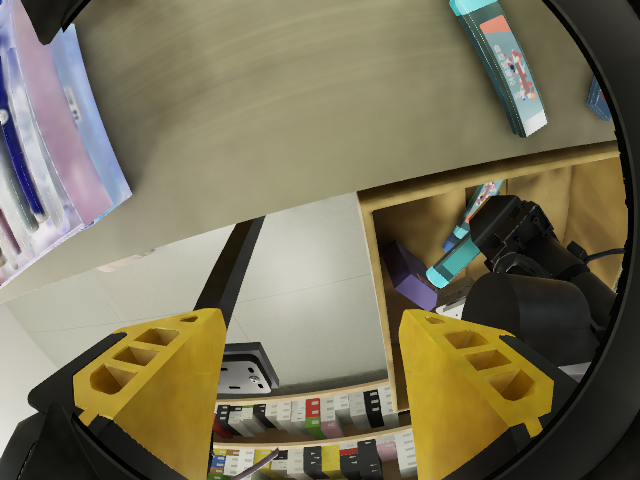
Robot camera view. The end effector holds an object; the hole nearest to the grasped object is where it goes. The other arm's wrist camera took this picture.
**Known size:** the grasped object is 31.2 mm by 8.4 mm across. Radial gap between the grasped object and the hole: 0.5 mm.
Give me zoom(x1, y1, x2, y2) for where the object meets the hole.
zoom(400, 230, 500, 330)
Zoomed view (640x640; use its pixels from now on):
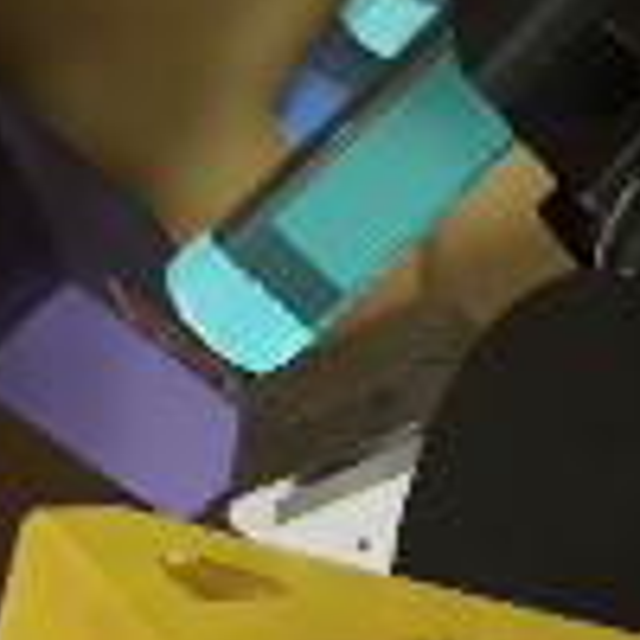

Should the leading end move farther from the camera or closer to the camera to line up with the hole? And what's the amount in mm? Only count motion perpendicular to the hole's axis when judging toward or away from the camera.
Unclear from this view: probably between 4.0 mm closer and 19.0 mm farther. A closer look or another angle would help.
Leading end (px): (204, 336)
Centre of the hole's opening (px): (175, 339)
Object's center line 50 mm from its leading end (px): (401, 153)
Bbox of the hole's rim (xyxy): [117, 284, 231, 392]
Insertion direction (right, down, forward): [-0.62, 0.69, 0.38]
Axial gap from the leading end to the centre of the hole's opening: 5.2 mm
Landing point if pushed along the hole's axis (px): (183, 354)
